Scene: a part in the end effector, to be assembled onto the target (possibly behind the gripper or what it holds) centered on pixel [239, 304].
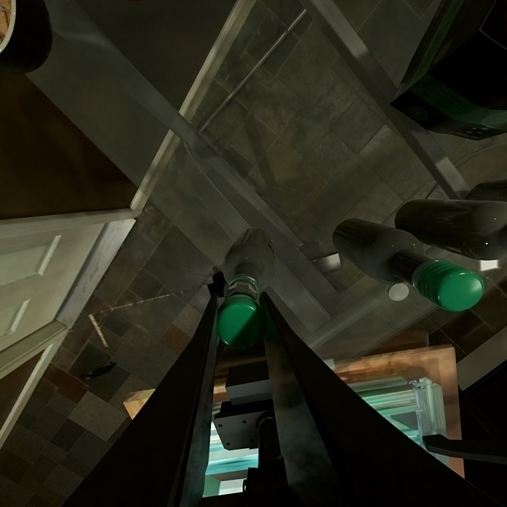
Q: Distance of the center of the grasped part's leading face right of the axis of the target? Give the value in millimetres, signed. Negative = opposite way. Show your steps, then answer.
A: Leading end at (239, 316), target at (239, 304)
Gap along the axis ≈ 7.5 mm
Pushed straight on, it lands at (240, 309)
Its miss has a component of 2.8 px right
Scale that way ≈ 1.62 px/mm
Offset = 2.8 / 1.62 = 1.7 mm
=> 1.7
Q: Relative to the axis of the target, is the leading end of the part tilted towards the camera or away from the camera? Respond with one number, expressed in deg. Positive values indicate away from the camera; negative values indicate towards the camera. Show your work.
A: Leading end at (239, 316)
10 mm back along its center line: (240, 322)
If it were straight, that would be at (237, 326)
The difference has a component of 4.3 px towards the camera
At about 1.62 px/mm, that's 4.3 / 1.62 = 2.7 mm
Its rear end leans asin(2.7 / 10) = 16° that way, so its leading end points away from the camera
=> 16
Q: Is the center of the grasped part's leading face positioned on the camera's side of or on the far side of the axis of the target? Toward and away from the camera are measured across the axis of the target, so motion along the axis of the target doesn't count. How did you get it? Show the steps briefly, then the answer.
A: Leading end at (239, 316), target at (239, 304)
Gap along the axis ≈ 7.5 mm
Pushed straight on, it lands at (240, 309)
Its miss has a component of 4.7 px away from the camera
Scale that way ≈ 1.45 px/mm
Offset = 4.7 / 1.45 = 3.2 mm
=> far side
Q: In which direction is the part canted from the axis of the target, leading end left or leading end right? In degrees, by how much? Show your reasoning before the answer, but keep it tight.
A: Leading end at (239, 316)
10 mm back along its center line: (240, 322)
If it were straight, that would be at (237, 326)
The difference has a component of 2.2 px right
At about 1.85 px/mm, that's 2.2 / 1.85 = 1.2 mm
Its rear end leans asin(1.2 / 10) = 7° that way, so its leading end points left
=> 7° left
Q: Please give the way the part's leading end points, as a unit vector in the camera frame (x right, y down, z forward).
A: [-0.11, -0.03, 0.99]
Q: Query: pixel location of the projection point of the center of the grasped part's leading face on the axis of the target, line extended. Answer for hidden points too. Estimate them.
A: (237, 310)
